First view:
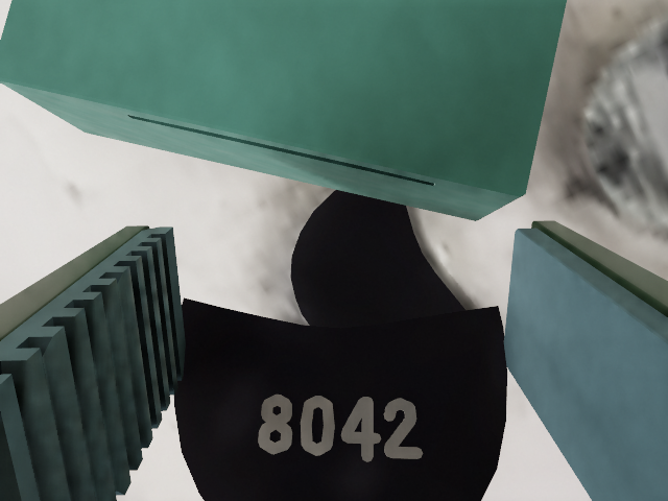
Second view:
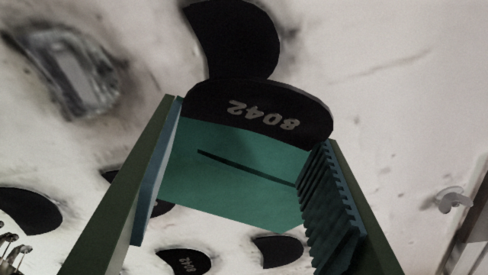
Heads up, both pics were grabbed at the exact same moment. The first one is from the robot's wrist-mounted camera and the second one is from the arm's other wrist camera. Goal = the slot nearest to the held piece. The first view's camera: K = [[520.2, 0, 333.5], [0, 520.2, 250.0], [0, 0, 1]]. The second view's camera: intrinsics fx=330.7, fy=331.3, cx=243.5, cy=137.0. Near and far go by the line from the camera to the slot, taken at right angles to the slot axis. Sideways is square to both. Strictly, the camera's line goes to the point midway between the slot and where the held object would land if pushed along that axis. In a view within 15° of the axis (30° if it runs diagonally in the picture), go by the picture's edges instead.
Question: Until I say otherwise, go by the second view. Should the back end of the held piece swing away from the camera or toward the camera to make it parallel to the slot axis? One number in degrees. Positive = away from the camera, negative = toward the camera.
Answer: 19
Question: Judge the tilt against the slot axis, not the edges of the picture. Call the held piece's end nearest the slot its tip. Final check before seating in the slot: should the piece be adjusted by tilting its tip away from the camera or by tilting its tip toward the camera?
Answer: It should be adjusted by tilting its tip 19° toward the camera.
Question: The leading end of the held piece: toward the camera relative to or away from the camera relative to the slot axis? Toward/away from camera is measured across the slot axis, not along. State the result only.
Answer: toward
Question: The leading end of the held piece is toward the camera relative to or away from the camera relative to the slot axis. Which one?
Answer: toward
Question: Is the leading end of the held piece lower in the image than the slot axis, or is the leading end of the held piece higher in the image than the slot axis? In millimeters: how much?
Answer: 13 mm higher
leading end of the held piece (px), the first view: (341, 300)
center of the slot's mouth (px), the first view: (279, 149)
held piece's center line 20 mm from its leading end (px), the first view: (336, 426)
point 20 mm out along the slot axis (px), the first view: (251, 263)
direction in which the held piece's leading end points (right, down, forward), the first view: [0.04, -0.94, 0.33]
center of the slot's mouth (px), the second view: (251, 171)
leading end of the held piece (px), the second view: (246, 134)
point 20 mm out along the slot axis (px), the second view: (276, 151)
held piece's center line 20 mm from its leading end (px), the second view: (264, 114)
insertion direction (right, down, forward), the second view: [-0.50, 0.48, 0.72]
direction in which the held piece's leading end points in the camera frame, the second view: [-0.29, 0.32, 0.90]
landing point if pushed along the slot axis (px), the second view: (220, 159)
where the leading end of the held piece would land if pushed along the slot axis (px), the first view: (371, 170)
